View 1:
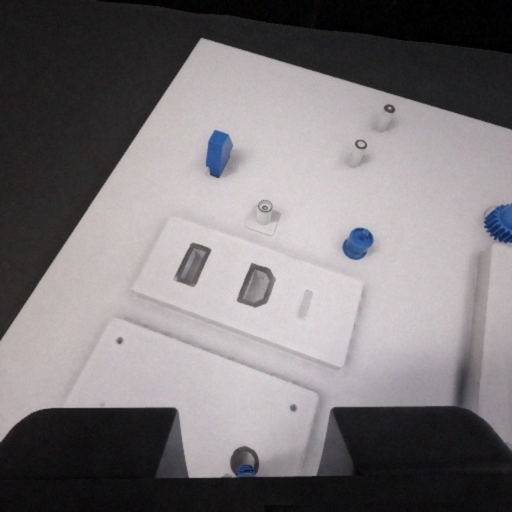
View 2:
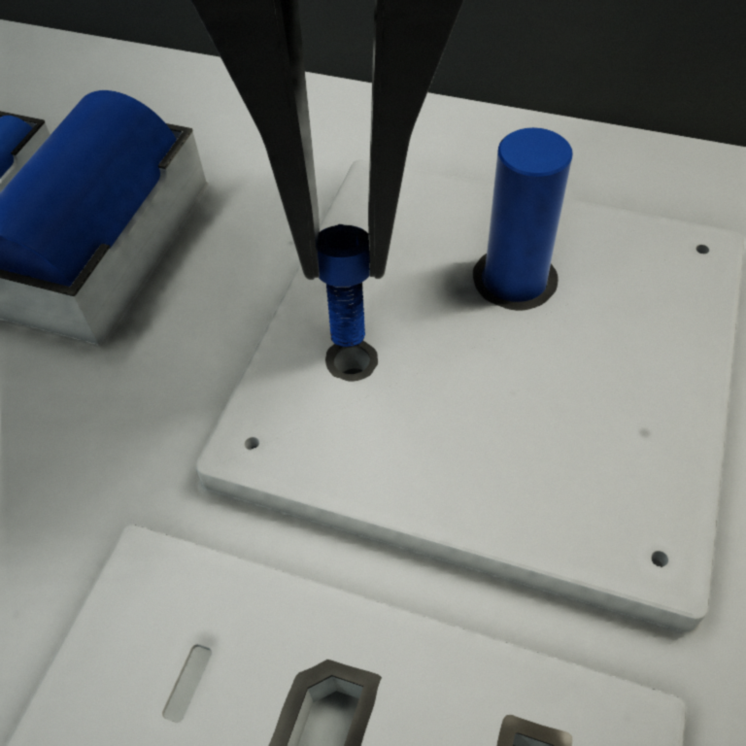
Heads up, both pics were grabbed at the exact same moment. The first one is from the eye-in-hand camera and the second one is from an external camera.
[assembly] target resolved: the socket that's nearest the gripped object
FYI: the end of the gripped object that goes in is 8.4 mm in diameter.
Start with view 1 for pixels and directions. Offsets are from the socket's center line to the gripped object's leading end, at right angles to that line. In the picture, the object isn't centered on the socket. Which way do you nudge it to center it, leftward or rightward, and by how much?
Leftward, 1 mm
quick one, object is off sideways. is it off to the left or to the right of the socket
to the right
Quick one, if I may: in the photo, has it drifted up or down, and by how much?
Down, 4 mm
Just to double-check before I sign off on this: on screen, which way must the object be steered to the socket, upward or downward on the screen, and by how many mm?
Upward, 4 mm
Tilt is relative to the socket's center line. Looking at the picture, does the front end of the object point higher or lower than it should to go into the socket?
higher
